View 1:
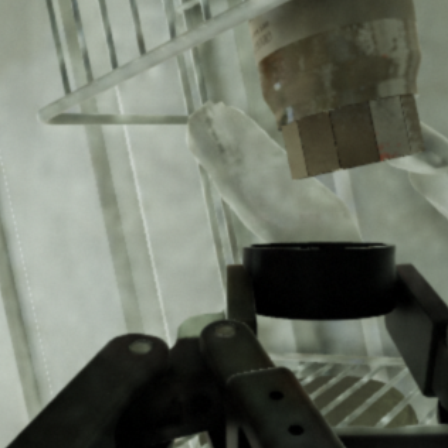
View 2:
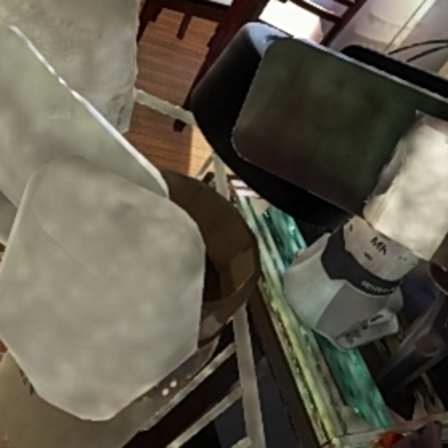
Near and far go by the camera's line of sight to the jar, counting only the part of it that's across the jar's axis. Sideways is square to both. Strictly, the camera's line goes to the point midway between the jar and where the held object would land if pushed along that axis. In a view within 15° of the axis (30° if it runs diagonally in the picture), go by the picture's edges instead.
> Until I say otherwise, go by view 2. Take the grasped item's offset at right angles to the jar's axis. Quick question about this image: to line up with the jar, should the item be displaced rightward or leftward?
It should be displaced leftward.

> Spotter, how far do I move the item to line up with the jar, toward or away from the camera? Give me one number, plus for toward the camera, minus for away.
+16 mm

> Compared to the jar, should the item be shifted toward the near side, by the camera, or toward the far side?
Toward the near side, 16 mm.

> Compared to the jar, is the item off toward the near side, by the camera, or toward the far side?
Toward the far side, 16 mm.

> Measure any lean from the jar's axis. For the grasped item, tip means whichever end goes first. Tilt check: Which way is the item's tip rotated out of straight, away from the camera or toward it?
The tip is rotated 10° toward the camera.

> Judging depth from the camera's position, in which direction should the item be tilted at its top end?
Toward the camera's position

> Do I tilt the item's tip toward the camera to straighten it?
No.

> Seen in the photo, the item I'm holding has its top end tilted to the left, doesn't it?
No
